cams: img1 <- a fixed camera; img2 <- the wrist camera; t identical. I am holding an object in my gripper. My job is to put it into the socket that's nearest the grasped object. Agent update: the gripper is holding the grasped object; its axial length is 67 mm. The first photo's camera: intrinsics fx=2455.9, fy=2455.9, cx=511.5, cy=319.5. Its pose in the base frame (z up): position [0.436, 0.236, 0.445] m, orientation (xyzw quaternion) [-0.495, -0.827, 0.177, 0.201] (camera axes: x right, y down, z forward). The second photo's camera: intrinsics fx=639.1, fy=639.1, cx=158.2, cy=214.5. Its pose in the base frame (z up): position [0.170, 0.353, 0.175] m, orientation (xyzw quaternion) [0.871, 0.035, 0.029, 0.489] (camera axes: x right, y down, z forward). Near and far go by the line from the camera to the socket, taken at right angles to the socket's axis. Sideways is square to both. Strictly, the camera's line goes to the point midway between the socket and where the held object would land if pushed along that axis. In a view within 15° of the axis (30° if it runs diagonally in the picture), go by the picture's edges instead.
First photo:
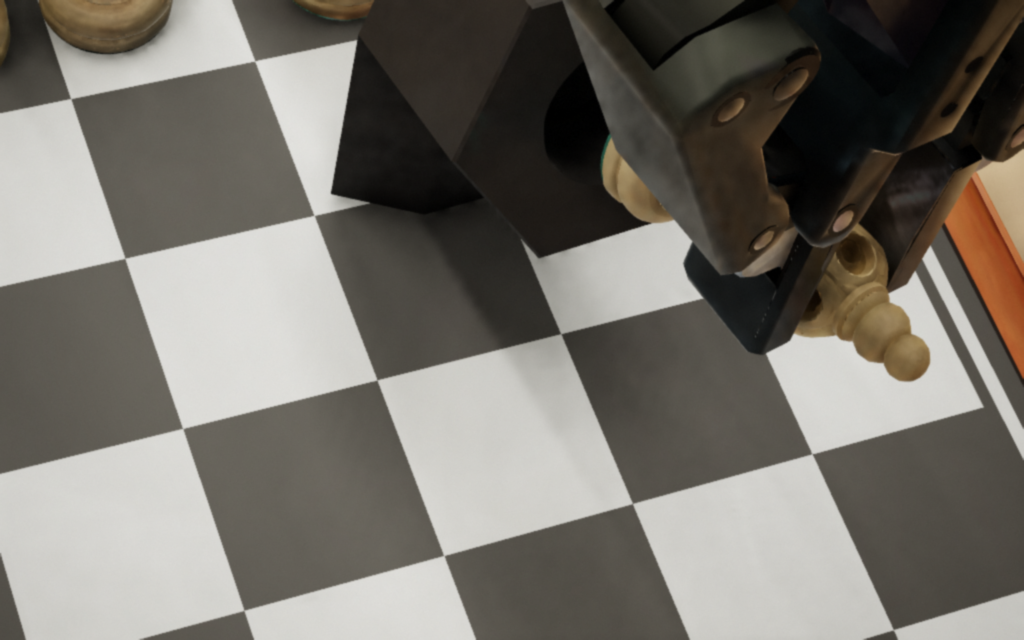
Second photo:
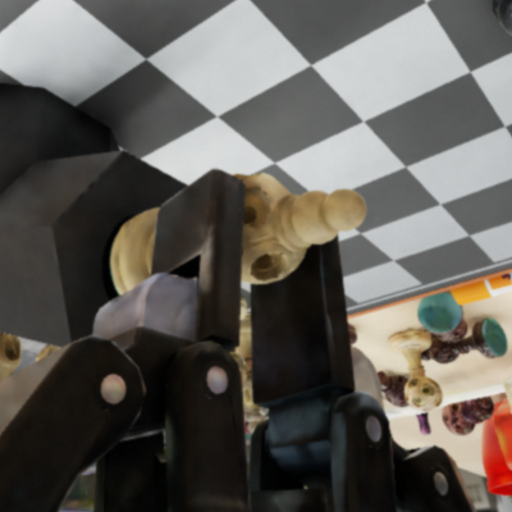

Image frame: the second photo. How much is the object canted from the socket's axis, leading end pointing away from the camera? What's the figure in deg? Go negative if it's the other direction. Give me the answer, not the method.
11

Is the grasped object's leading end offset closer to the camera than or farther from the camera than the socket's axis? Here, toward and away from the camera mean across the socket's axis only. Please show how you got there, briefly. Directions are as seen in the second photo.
The second photo: leading end at (154, 265), socket at (141, 263)
The first photo: leading end at (658, 131), socket at (616, 114)
Let g be the gap along the axis, d the offset away from the second photo's camera, and s the offset downward in the second photo
s ≈ 0.3 mm
In the second photo it looks 3.2 mm out along the axis: 0.66 g + 0.75 d = 3.2
In the first photo it looks 6.9 mm out along the axis: 0.68 g - 0.22 d - 0.7 s = 6.9
Solving: g = 9.2 mm, d = -3.8 mm
Final answer: Closer

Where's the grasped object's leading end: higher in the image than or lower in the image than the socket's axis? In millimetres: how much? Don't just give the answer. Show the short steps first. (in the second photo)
Leading end at (154, 265), socket at (141, 263)
Gap along the axis ≈ 9.2 mm
Pushed straight in, it lands at (131, 263)
Its miss has a component of 1.3 px down in the image
Scale that way ≈ 3.66 px/mm
Offset = 1.3 / 3.66 = 0.4 mm
Final answer: 0.4 mm lower

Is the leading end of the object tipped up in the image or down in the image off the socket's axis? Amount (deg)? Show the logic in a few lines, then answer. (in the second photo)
Leading end at (154, 265)
50 mm back along its center line: (287, 221)
If it were straight, that would be at (319, 277)
The difference has a component of 52.2 px up in the image
At about 4.97 px/mm, that's 52.2 / 4.97 = 10.5 mm
Its rear end leans asin(10.5 / 50) = 12° that way, so its leading end points down in the image
Final answer: 12 degrees down
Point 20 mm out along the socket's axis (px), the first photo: (668, 175)
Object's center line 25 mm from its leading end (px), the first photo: (752, 216)
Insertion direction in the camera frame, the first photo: [-0.41, -0.58, 0.71]
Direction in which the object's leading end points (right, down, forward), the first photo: [-0.60, -0.61, 0.51]
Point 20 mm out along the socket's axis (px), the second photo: (194, 266)
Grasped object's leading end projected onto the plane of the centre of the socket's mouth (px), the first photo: (635, 103)
